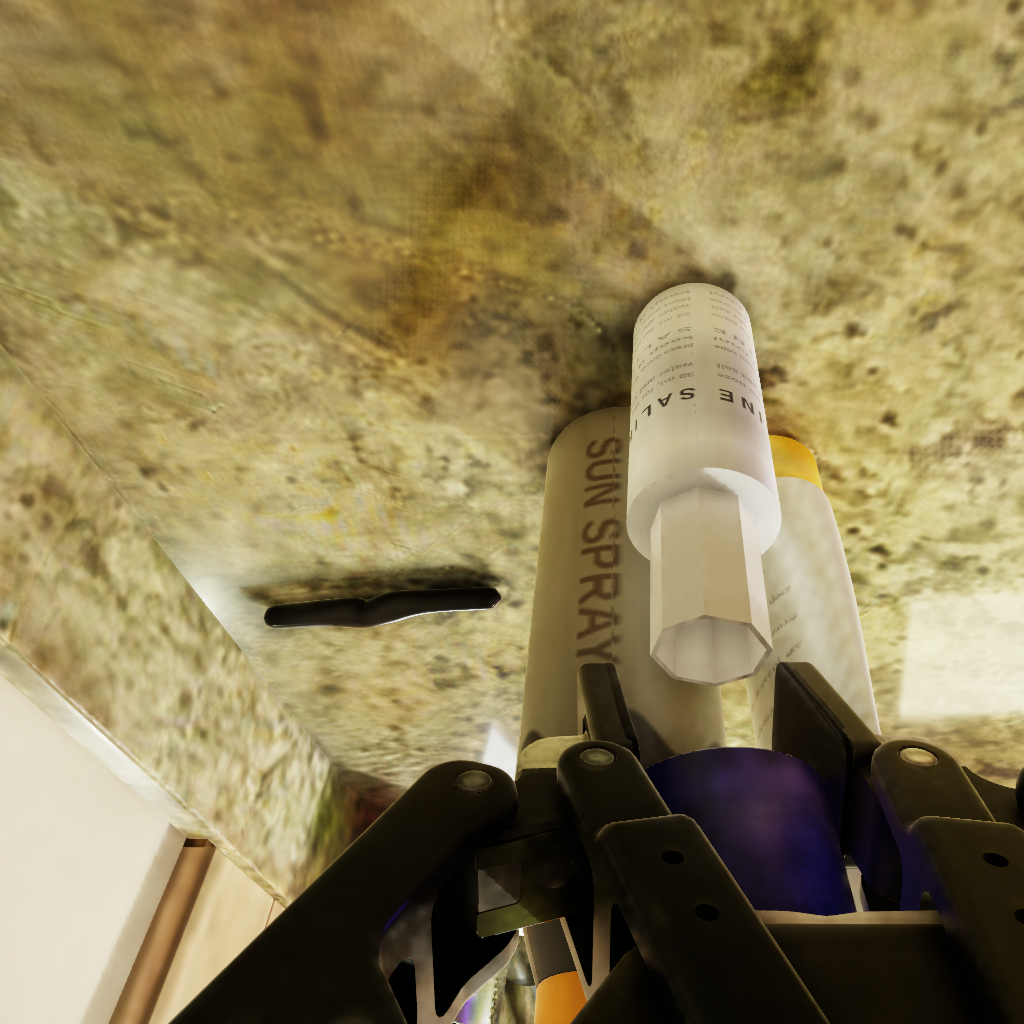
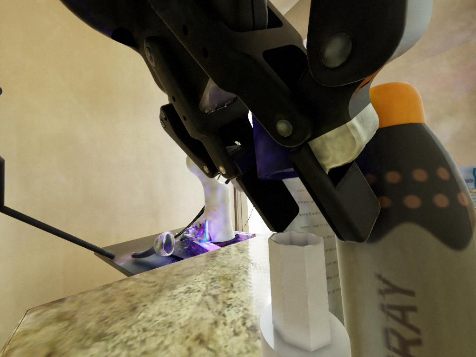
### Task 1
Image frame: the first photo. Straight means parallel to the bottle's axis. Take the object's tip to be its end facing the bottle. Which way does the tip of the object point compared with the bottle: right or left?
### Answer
Left
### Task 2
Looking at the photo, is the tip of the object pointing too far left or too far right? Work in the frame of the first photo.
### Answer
It's pointing too far left.
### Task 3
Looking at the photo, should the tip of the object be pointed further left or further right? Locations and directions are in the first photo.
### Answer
It should be pointed further right.
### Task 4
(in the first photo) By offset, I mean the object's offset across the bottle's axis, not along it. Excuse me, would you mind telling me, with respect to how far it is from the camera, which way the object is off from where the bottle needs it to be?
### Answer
Too far from the camera
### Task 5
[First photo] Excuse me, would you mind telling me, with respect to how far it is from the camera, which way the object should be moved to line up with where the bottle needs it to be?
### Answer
Nearer the camera
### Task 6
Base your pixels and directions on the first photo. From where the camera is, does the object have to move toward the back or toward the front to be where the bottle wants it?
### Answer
front
